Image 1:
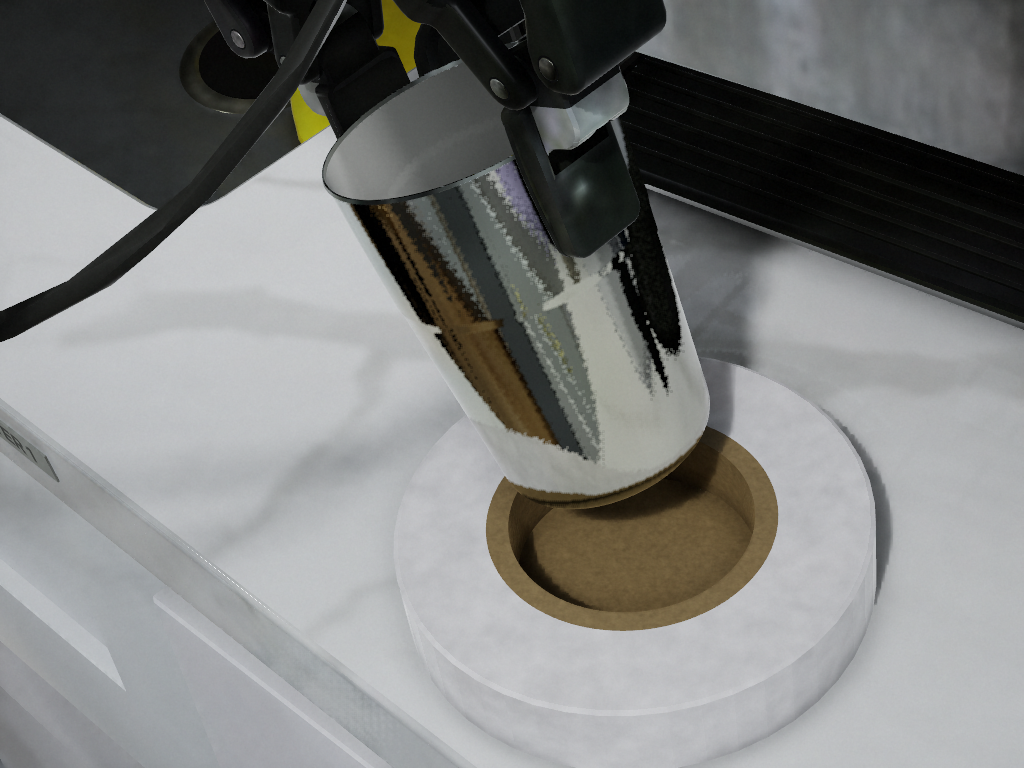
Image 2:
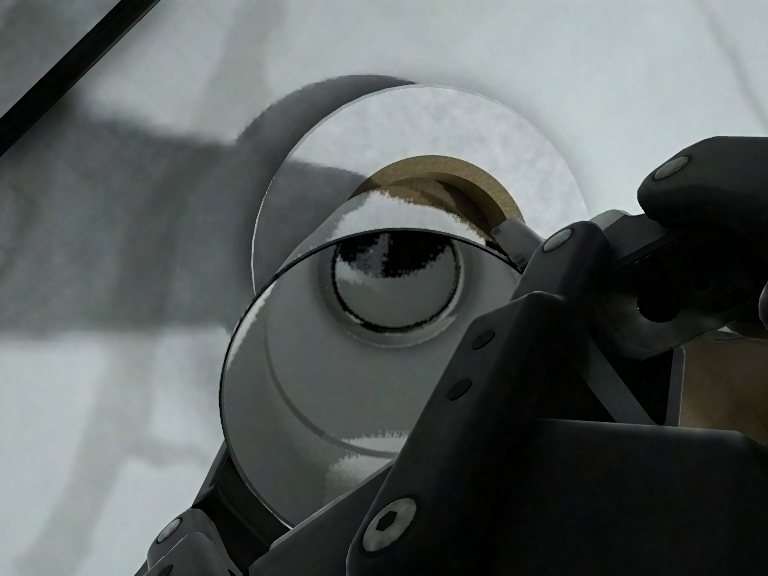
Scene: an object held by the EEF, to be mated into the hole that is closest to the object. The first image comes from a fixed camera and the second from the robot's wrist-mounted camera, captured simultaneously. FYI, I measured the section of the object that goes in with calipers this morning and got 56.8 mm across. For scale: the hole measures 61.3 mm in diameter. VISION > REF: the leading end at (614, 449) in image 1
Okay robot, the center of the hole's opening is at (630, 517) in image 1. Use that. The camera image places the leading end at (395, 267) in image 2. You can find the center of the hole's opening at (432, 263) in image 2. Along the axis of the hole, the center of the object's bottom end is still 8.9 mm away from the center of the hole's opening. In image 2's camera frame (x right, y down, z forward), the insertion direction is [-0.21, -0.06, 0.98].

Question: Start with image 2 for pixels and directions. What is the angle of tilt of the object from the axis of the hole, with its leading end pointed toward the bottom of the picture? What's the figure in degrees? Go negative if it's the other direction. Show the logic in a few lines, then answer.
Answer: Leading end at (395, 267)
50 mm back along its center line: (398, 322)
If it were straight, that would be at (439, 273)
The difference has a component of 49.4 px toward the bottom of the picture
At about 3.96 px/mm, that's 49.4 / 3.96 = 12.5 mm
Its rear end leans asin(12.5 / 50) = 14° that way, so its leading end points toward the top of the picture
Answer: -14

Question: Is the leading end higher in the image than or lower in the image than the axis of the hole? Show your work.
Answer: Leading end at (395, 267), hole at (432, 263)
Gap along the axis ≈ 8.9 mm
Pushed straight in, it lands at (389, 266)
Its miss has a component of 3.5 px toward the bottom of the picture
Scale that way ≈ 2.98 px/mm
Offset = 3.5 / 2.98 = 1.2 mm
Answer: Lower

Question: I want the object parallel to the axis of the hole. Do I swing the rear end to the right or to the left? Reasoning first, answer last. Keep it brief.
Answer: Leading end at (395, 267)
50 mm back along its center line: (398, 322)
If it were straight, that would be at (439, 273)
The difference has a component of 38.6 px to the left
At about 3.84 px/mm, that's 38.6 / 3.84 = 10.1 mm
Its rear end leans asin(10.1 / 50) = 12° that way, so its leading end points to the right
Answer: Right
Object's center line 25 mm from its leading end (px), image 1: (577, 372)
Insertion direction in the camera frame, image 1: [0.13, 0.71, 0.69]
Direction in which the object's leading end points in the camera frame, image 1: [0.39, 0.77, 0.50]
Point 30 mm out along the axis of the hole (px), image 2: (460, 265)
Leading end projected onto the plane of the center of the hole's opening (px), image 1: (618, 474)

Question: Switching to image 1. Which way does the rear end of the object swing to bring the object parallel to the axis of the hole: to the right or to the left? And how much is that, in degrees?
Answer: Right, 15°
